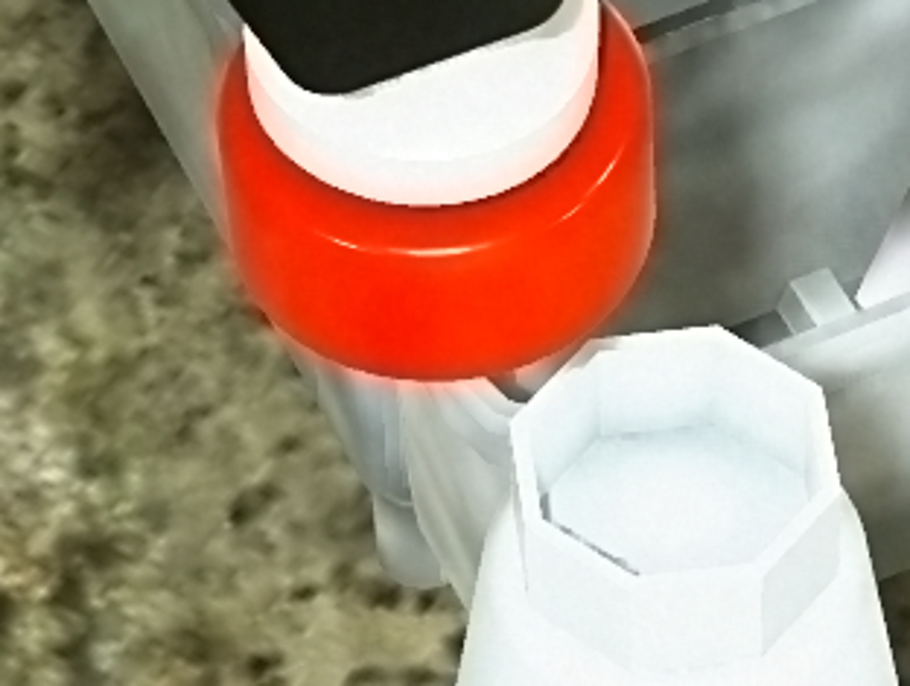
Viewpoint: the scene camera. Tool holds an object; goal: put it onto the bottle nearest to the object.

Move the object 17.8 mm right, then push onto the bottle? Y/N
Yes. It's already straight, so go ahead.
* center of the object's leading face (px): (441, 211)
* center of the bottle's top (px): (674, 456)
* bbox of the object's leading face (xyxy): [227, 47, 654, 381]
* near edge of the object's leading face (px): (443, 382)
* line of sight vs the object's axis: 39°
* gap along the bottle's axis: 33.1 mm
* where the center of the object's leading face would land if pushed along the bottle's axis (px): (454, 468)
